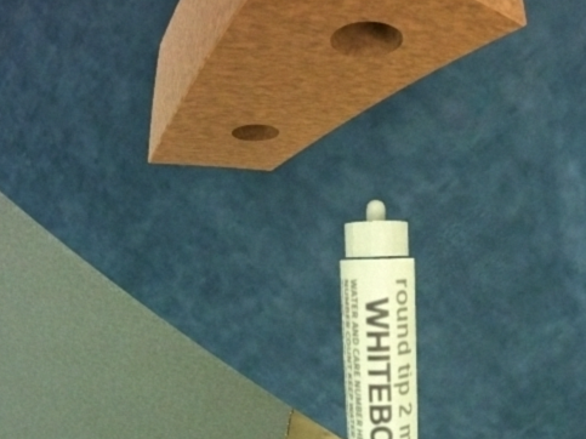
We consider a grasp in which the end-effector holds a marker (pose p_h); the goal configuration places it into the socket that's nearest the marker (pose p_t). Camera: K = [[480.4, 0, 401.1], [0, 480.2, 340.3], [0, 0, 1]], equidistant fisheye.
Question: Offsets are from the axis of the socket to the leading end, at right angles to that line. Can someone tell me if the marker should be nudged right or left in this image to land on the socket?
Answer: It should be nudged left.

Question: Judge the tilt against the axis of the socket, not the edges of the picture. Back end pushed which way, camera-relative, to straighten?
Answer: Toward the camera.

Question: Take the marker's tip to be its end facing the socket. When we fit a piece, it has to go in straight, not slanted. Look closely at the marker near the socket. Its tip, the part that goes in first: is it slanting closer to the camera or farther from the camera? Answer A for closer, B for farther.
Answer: A

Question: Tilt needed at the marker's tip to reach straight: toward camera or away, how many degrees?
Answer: Away, 6°
